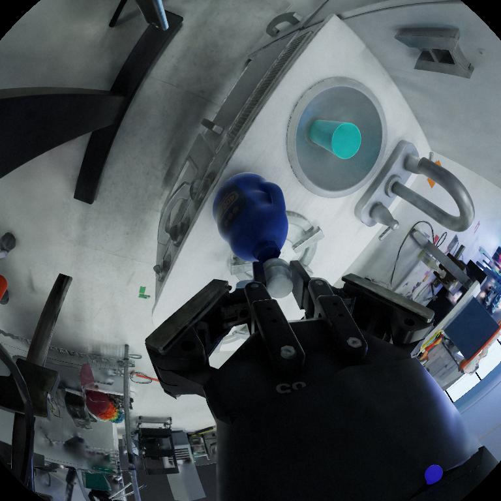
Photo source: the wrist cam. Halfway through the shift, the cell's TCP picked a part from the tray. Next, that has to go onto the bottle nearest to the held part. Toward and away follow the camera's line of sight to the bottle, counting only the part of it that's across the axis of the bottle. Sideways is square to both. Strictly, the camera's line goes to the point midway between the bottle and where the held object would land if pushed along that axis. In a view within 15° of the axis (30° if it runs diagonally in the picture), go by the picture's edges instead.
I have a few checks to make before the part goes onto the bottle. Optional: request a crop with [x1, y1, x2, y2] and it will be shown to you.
[240, 200, 340, 300]
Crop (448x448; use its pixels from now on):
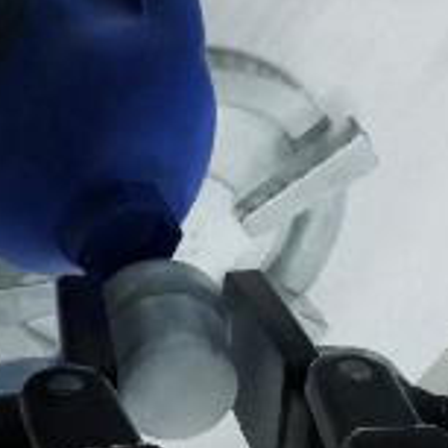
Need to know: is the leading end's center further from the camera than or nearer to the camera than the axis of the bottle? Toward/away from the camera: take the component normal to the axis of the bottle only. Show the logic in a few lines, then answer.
Leading end at [156, 320], bottle at [130, 247]
Gap along the axis ≈ 7.1 mm
Pushed straight on, it lands at [142, 294]
Its miss has a component of 46.5 px further from the camera
Scale that way ≈ 3.99 px/mm
Offset = 46.5 / 3.99 = 11.7 mm
=> further
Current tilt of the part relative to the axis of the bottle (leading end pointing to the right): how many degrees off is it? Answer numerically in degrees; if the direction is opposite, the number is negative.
5
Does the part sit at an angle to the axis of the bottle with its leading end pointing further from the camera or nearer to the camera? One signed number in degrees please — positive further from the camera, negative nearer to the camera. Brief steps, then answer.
If it were straight, the part would be seen about 48° from end-on
It's seen about 31° from end-on
Its tail end leans 48 - 31 = 17° nearer to the camera, so its leading end points further from the camera
=> 17
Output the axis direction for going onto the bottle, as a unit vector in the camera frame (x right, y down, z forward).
[-0.28, -0.59, 0.76]
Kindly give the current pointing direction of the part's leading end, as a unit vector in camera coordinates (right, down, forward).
[-0.06, -0.40, 0.91]
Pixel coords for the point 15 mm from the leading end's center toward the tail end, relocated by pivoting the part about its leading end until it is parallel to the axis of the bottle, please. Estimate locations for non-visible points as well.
[189, 379]
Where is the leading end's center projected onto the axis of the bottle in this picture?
[145, 273]
